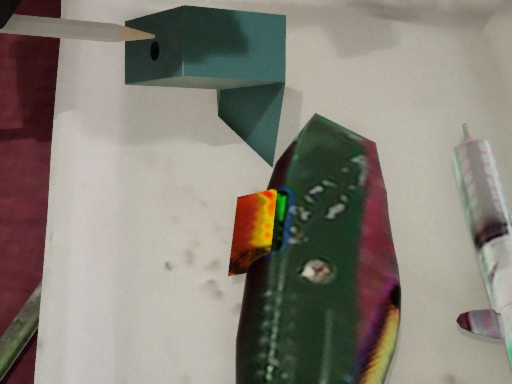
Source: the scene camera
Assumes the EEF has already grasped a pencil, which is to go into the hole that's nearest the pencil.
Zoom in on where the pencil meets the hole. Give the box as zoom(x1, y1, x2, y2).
zoom(90, 0, 220, 130)
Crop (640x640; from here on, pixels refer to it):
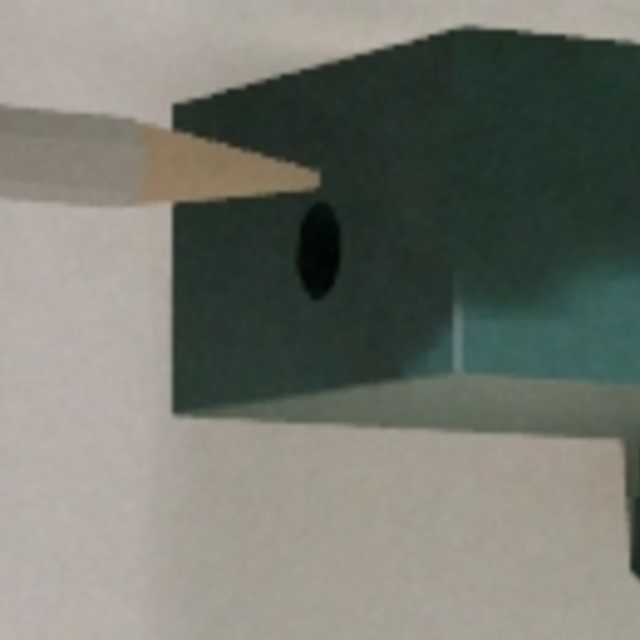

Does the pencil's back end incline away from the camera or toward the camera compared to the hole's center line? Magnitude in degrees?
away, 1 deg

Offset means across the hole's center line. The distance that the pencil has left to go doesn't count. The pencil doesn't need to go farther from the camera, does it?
Yes, it does.

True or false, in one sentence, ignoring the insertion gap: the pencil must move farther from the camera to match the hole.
True, it must move farther from the camera.

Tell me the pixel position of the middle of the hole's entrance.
(319, 250)

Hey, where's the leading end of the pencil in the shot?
(315, 180)

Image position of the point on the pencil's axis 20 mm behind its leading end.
(45, 156)

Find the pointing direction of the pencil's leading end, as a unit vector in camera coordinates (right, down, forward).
[0.85, 0.00, 0.52]

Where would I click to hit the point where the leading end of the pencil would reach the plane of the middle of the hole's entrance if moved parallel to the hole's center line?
(348, 182)

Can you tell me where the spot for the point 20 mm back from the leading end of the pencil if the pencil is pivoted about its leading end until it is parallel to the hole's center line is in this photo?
(46, 158)

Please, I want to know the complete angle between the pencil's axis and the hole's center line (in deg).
1 deg
